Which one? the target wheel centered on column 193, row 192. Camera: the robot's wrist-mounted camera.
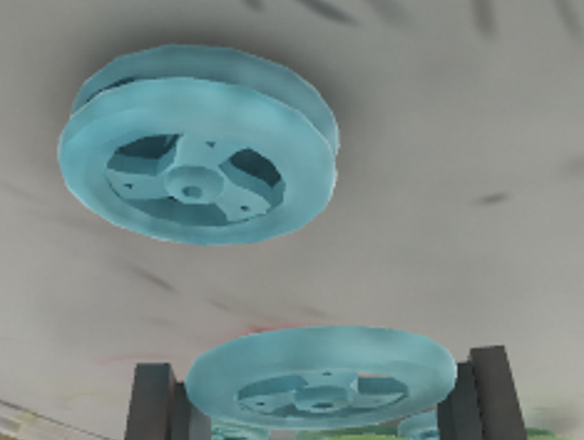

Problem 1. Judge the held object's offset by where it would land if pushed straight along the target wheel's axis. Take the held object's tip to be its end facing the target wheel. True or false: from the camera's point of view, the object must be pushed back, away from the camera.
False
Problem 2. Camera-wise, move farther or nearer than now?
Nearer
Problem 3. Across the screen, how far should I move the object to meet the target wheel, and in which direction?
15 mm to the left
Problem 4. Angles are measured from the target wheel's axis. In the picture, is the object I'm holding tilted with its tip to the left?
Yes
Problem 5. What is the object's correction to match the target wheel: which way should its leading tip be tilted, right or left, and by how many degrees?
Right, 4 degrees
